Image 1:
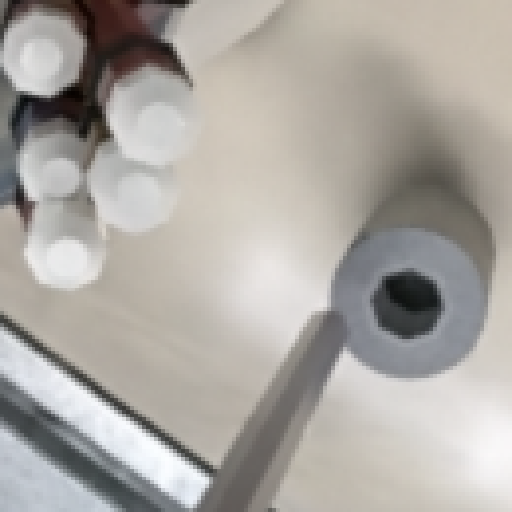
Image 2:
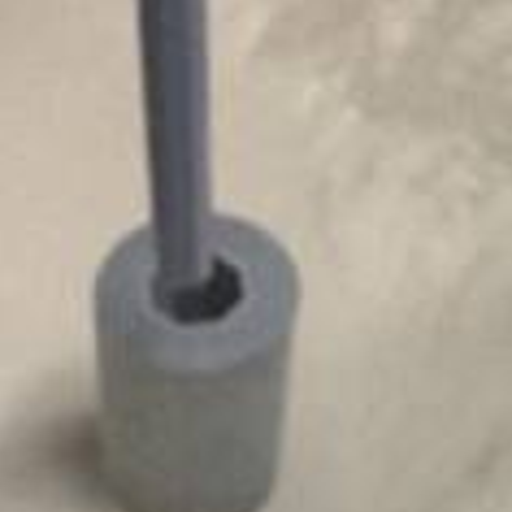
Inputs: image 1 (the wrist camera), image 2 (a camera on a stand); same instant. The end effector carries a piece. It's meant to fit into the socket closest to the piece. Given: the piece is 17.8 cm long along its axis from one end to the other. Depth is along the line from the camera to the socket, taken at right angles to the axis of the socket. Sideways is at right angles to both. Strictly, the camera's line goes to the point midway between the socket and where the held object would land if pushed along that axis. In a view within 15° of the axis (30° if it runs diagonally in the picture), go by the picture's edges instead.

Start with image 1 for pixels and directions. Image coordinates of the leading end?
(327, 329)
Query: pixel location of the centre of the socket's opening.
(407, 304)
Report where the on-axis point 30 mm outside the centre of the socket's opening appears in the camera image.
(388, 354)
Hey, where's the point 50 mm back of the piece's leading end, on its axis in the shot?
(282, 414)
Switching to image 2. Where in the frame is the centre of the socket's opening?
(195, 288)
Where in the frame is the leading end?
(183, 273)
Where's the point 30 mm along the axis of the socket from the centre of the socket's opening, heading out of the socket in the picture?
(201, 114)
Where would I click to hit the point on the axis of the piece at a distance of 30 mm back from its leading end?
(174, 68)
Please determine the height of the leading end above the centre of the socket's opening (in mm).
15.8 mm
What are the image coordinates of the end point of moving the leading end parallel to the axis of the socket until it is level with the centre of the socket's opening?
(182, 356)
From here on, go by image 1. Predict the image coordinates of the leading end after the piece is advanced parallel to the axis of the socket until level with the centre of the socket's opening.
(341, 305)
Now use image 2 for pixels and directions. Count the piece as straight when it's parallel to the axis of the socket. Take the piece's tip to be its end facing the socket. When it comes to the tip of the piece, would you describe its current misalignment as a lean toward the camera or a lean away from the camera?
Toward
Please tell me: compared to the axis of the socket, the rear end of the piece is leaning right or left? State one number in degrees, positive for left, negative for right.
2.6
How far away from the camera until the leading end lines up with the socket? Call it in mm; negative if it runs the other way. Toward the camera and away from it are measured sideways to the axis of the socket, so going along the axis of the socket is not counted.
11.1
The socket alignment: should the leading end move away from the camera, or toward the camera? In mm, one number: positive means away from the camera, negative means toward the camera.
11.1
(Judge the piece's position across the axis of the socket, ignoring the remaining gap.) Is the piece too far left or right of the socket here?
left
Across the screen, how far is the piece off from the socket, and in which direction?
1.6 mm to the left
